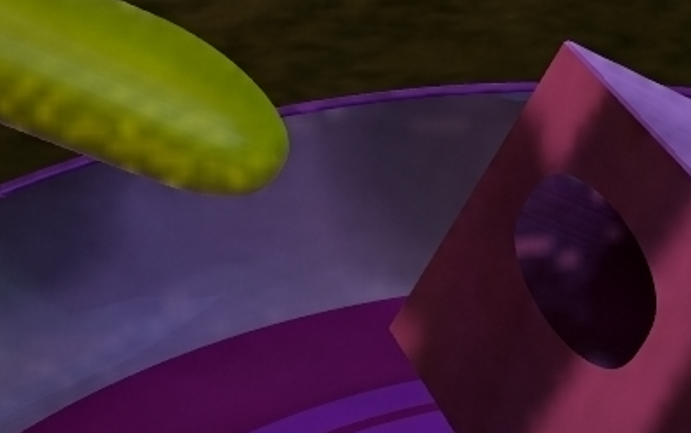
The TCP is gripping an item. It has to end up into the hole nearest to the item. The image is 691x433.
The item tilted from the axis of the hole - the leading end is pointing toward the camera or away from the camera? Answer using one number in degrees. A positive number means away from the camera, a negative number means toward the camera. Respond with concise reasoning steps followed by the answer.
If it were straight, the item would be seen about 64° from end-on
It's seen about 64° from end-on
Its tail end leans 64 - 64 = 0°
So: 0

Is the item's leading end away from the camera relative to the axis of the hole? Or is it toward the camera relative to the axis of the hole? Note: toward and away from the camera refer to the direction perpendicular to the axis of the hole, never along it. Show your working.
Leading end at (275, 141), hole at (582, 267)
Gap along the axis ≈ 26.8 mm
Pushed straight in, it lands at (539, 246)
Its miss has a component of 47.8 px away from the camera
Scale that way ≈ 6.43 px/mm
Offset = 47.8 / 6.43 = 7.4 mm
So: Away

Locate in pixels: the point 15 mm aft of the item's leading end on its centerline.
(104, 74)

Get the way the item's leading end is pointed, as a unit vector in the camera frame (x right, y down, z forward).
[0.70, 0.32, 0.64]

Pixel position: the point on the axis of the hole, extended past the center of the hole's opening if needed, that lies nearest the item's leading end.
(314, 161)

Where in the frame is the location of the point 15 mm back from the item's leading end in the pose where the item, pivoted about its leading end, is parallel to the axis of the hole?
(104, 73)

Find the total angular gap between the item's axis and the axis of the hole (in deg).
1
